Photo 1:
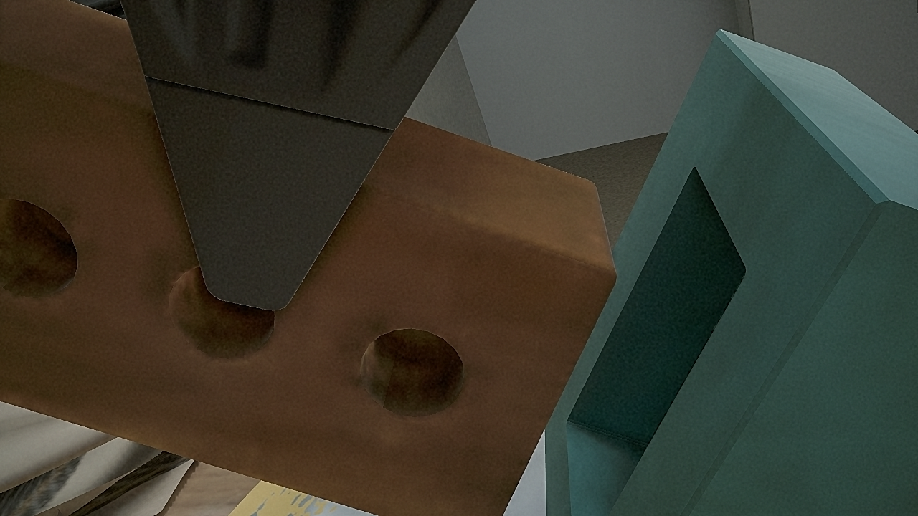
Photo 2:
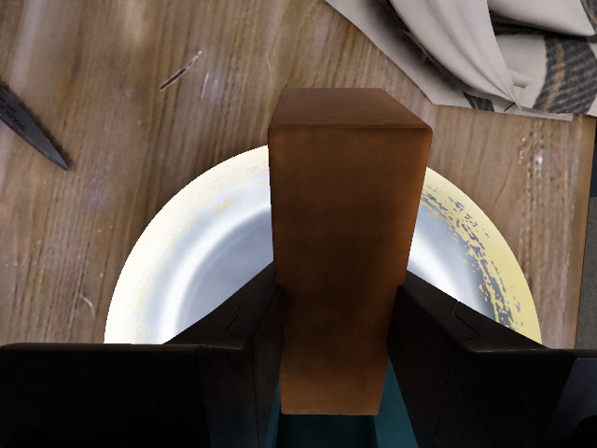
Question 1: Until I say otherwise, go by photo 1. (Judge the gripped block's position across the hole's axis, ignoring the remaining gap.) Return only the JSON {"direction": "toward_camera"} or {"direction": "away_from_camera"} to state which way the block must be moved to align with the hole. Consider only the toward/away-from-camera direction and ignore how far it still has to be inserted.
{"direction": "toward_camera"}

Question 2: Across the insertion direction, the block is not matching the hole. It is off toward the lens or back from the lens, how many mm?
Back from the lens, 3.1 mm.

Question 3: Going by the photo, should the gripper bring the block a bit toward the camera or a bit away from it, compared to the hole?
A bit toward the camera, 3.1 mm.

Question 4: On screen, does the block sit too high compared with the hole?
No

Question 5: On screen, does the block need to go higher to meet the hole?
Yes

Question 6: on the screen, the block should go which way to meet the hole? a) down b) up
b
